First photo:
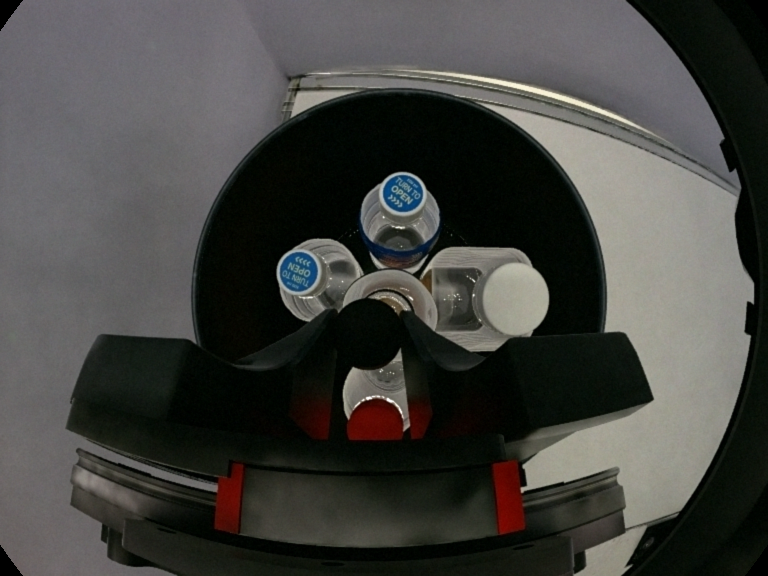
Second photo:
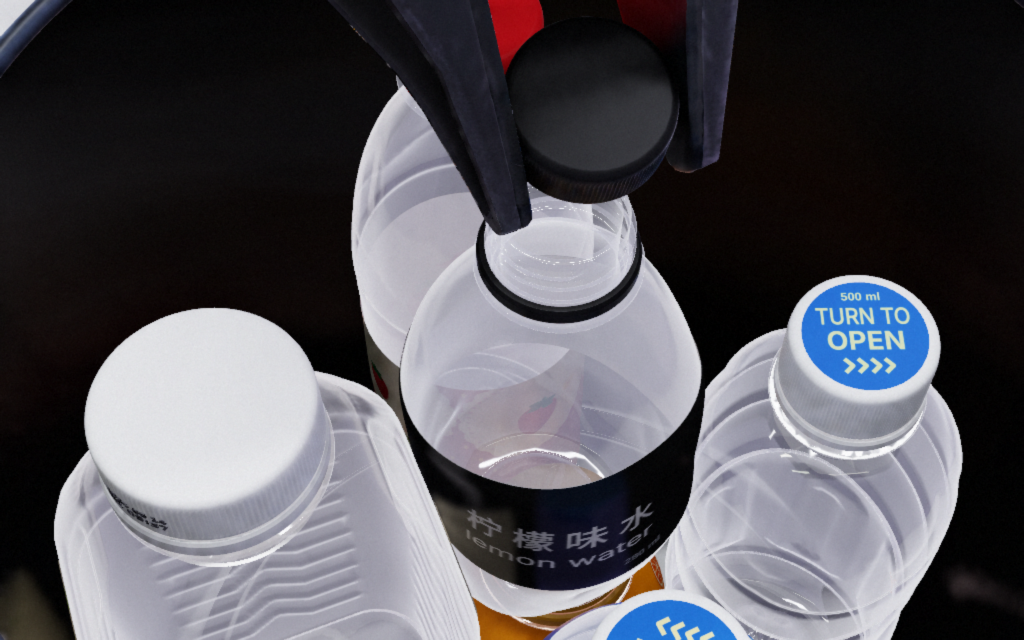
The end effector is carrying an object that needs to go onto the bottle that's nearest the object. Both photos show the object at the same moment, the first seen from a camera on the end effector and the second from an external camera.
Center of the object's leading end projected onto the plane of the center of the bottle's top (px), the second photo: (579, 171)
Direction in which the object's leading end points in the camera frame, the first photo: [-0.02, 0.36, 0.93]
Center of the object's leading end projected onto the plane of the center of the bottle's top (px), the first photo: (371, 333)
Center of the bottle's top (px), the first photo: (384, 319)
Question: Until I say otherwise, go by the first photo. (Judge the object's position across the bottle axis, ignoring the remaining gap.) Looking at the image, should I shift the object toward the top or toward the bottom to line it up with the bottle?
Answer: Shift it toward the top of the image.
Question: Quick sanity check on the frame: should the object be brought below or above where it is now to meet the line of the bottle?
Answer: Above
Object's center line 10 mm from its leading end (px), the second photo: (591, 99)
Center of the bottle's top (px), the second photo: (562, 209)
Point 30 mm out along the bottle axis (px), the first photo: (379, 324)
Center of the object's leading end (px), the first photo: (368, 337)
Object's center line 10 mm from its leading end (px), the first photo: (367, 331)
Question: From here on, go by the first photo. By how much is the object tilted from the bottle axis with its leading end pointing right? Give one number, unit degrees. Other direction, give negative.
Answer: -4
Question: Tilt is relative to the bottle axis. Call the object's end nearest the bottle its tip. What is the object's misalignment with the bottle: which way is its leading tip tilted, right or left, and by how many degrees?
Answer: Left, 4 degrees
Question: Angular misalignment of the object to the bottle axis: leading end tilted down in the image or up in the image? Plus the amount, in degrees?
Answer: 19 deg down
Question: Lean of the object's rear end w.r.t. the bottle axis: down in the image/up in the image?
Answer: Up
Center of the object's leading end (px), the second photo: (584, 122)
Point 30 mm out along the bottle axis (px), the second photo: (570, 93)
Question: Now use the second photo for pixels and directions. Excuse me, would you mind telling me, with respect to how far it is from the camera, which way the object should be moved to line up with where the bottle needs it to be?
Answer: Nearer the camera
